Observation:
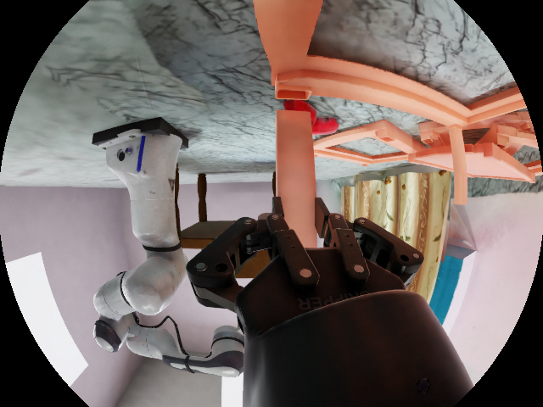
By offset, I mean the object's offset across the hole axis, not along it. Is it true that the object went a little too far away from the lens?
No
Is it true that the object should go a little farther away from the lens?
Yes
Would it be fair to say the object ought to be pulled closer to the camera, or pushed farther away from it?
pushed
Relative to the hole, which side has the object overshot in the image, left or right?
Left
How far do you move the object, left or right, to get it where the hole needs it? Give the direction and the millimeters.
2.1 mm right
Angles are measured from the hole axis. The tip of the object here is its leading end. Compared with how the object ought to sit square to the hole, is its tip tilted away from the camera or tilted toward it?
Away from the camera
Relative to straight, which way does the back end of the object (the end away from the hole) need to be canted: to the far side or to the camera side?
Far side
